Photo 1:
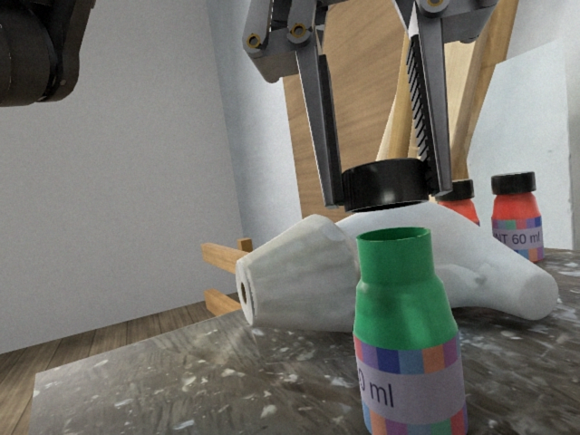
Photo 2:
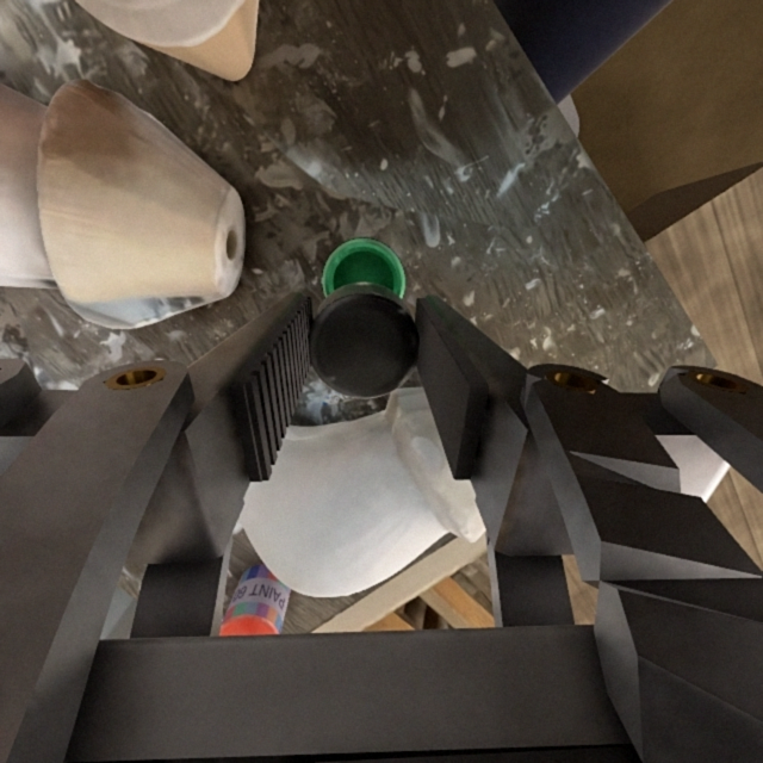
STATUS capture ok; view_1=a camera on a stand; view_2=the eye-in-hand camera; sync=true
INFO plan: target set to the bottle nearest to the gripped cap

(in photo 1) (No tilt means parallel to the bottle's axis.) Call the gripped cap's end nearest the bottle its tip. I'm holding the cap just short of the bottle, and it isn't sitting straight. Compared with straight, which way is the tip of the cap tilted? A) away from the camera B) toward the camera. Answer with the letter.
B
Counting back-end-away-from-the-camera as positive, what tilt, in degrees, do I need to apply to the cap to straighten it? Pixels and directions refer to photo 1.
-10 degrees
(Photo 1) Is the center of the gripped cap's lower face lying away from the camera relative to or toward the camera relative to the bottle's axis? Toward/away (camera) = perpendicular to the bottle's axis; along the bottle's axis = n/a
away
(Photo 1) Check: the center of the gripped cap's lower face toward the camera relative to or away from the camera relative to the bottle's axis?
away
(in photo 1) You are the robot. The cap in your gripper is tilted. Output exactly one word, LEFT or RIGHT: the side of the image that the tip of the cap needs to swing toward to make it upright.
LEFT
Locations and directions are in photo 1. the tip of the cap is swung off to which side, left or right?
right
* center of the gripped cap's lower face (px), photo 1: [386, 207]
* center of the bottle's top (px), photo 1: [392, 233]
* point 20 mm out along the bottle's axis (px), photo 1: [386, 182]
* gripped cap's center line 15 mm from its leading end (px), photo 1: [381, 173]
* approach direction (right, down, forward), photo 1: [0.14, 0.98, 0.10]
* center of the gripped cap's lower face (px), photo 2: [363, 333]
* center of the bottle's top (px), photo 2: [363, 284]
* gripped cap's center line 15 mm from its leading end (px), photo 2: [364, 348]
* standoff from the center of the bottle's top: 8.9 mm
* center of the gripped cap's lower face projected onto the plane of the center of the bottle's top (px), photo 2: [364, 329]
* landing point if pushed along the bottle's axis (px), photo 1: [388, 227]
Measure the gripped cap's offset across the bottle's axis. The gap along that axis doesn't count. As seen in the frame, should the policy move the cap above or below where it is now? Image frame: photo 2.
Above
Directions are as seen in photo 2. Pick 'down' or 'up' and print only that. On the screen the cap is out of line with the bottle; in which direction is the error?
down
